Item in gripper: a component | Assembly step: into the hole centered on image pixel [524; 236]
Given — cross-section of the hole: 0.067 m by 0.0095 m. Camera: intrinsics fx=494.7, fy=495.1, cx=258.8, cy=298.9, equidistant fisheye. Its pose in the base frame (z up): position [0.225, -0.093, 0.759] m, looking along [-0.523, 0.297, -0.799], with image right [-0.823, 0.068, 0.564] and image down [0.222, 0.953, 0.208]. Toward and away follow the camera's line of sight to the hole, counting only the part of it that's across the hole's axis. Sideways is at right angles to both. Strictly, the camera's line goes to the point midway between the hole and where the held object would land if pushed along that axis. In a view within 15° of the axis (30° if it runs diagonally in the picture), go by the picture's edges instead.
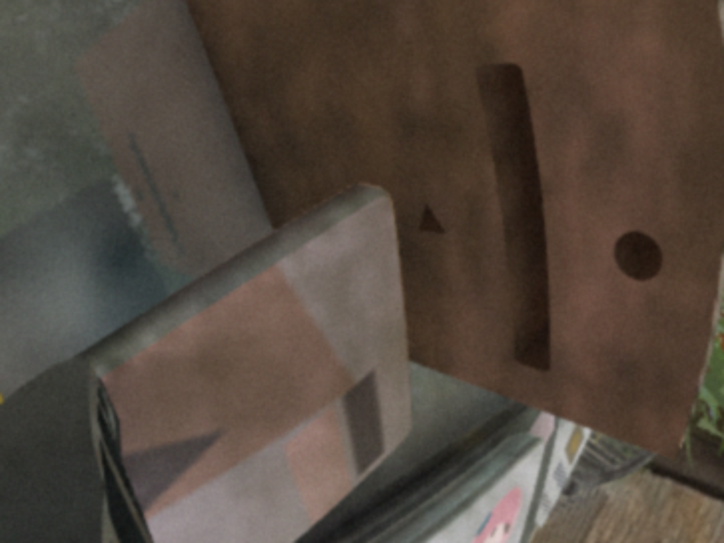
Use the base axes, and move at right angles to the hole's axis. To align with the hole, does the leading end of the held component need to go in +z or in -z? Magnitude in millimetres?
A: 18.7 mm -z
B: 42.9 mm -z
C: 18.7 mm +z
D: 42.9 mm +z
C
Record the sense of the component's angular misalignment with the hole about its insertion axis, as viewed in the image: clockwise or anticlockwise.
clockwise
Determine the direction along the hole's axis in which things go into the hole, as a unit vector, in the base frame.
[-0.95, -0.32, 0.00]
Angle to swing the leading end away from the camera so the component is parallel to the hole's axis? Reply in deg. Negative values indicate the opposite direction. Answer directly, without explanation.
0
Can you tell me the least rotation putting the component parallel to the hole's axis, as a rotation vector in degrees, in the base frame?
[0, 0, 0]
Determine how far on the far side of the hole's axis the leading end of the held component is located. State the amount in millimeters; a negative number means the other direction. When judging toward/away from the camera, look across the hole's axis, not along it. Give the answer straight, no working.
21.4
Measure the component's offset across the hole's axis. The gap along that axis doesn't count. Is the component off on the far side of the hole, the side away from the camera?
Yes
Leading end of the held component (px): (397, 324)
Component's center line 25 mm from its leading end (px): (308, 399)
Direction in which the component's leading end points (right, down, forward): [0.76, -0.51, 0.40]
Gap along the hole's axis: 22.4 mm
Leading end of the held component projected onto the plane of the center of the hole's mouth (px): (456, 270)
